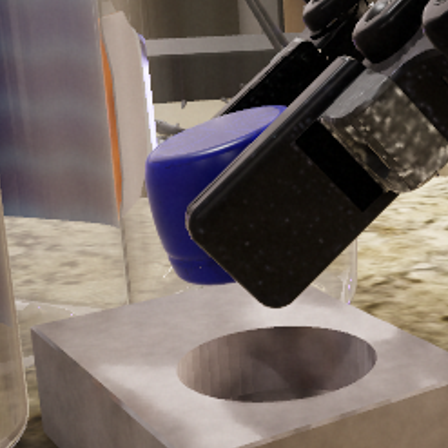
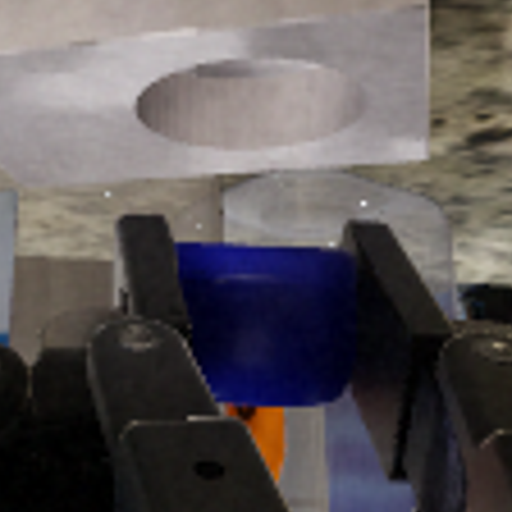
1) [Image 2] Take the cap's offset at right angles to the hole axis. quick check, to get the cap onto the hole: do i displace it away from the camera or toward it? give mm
toward the camera, 2 mm
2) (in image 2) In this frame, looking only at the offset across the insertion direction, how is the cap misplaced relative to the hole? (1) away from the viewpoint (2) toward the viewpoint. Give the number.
1
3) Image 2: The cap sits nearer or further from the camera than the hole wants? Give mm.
Further, 2 mm.
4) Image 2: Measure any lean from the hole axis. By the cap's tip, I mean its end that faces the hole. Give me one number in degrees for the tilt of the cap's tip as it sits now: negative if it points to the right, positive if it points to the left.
-3°
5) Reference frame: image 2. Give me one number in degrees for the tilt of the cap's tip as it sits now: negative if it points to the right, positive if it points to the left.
-3°
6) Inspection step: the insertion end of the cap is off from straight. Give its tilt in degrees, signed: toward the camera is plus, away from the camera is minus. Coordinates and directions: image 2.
16°
